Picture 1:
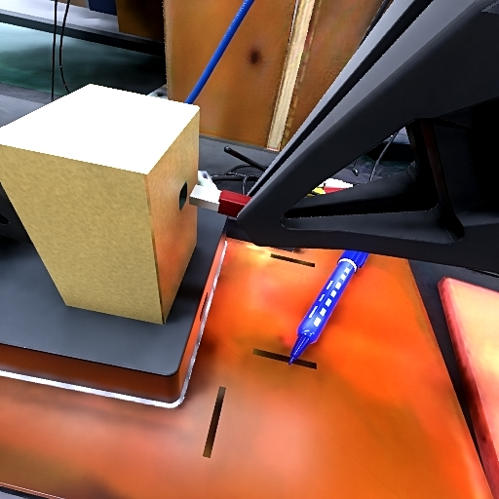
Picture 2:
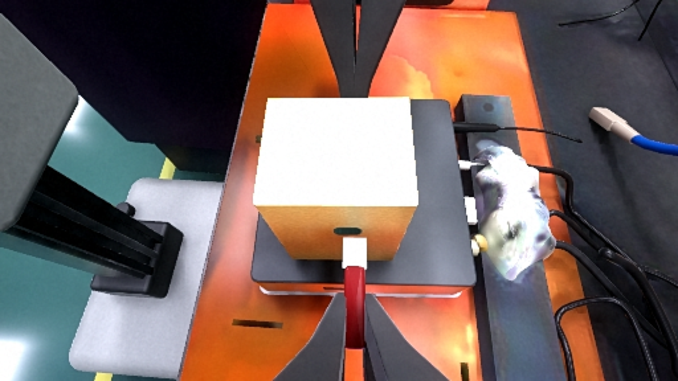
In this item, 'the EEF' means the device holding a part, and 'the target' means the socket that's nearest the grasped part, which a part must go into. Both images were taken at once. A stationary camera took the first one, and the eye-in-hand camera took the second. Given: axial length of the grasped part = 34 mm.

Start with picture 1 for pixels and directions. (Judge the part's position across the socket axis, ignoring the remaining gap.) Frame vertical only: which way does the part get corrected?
Toward the bottom
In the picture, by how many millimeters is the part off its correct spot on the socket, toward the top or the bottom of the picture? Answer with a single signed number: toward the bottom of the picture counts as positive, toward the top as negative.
-1.3 mm
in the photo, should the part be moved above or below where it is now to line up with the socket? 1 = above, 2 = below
2
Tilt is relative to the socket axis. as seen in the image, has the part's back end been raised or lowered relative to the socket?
it's been lowered.
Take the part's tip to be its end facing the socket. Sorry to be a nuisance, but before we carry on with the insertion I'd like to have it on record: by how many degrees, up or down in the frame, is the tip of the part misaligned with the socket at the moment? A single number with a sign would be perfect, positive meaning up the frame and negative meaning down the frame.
+3.0°
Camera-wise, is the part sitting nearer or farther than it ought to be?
farther
